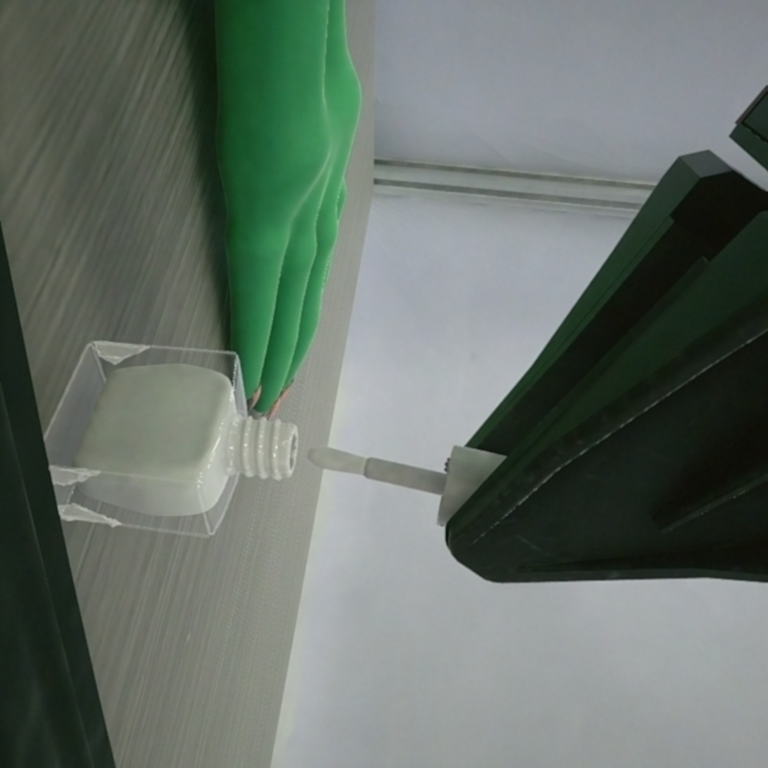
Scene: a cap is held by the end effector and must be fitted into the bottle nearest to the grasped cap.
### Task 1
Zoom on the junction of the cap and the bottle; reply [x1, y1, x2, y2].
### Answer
[250, 310, 490, 550]
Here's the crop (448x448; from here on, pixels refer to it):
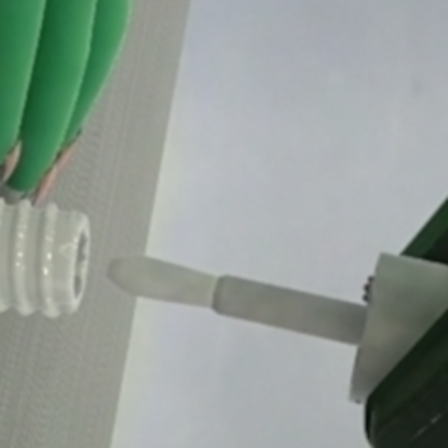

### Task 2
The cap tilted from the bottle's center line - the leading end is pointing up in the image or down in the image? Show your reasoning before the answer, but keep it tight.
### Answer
Leading end at (109, 268)
30 mm back along its center line: (391, 332)
If it were straight, that would be at (396, 299)
The difference has a component of 33.2 px down in the image
At about 9.76 px/mm, that's 33.2 / 9.76 = 3.4 mm
Its back end leans asin(3.4 / 30) = 7° that way, so its leading end points up in the image
=> up

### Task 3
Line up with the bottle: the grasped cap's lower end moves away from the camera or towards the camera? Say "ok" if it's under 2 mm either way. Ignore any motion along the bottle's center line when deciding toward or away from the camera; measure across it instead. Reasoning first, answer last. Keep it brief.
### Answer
Leading end at (109, 268), bottle at (81, 263)
Gap along the axis ≈ 2.9 mm
Pushed straight in, it lands at (81, 265)
Its miss has a component of 0.5 px away from the camera
Scale that way ≈ 1.43 px/mm
Offset = 0.5 / 1.43 = 0.3 mm
=> ok
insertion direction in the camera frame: [-0.99, -0.10, 0.05]
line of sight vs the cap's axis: 82°
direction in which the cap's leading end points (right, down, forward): [-0.97, -0.21, 0.07]
